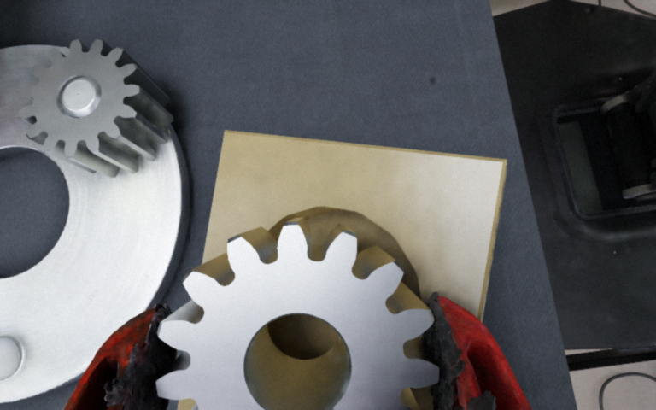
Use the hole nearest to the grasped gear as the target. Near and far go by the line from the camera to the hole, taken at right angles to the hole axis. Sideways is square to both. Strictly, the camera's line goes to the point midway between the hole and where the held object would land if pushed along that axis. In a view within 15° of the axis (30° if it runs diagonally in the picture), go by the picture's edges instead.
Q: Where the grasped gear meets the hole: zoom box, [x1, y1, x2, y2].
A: [160, 20, 550, 410]
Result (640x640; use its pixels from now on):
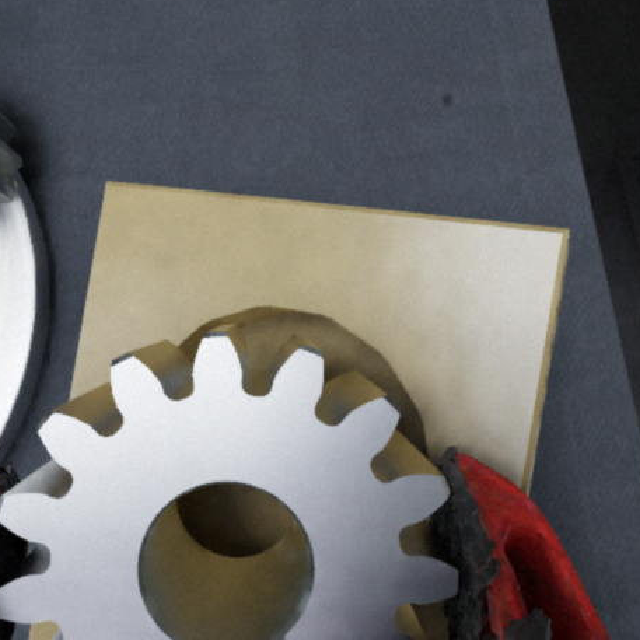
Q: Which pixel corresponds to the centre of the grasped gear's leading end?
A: [237, 495]
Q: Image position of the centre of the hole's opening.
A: [267, 468]
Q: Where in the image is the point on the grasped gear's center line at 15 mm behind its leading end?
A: [231, 533]
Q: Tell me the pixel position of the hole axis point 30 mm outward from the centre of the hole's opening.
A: [151, 511]
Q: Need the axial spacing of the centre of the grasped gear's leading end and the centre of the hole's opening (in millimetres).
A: 8.8
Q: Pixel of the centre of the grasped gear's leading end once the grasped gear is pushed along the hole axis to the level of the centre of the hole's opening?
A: [265, 484]
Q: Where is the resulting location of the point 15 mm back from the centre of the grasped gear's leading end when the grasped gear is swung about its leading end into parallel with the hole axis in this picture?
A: [178, 520]
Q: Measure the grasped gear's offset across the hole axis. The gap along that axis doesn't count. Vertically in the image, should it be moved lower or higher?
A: Higher
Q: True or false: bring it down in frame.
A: False
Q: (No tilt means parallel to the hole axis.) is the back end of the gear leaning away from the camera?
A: no
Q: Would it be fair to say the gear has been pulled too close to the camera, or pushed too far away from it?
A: pushed
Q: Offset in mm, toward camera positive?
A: -1.2 mm
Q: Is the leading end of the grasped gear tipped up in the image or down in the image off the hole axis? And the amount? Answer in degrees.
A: 12° up
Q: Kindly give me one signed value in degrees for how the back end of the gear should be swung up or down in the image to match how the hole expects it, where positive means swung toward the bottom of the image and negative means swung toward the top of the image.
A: -12°
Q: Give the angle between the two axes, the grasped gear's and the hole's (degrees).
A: 23
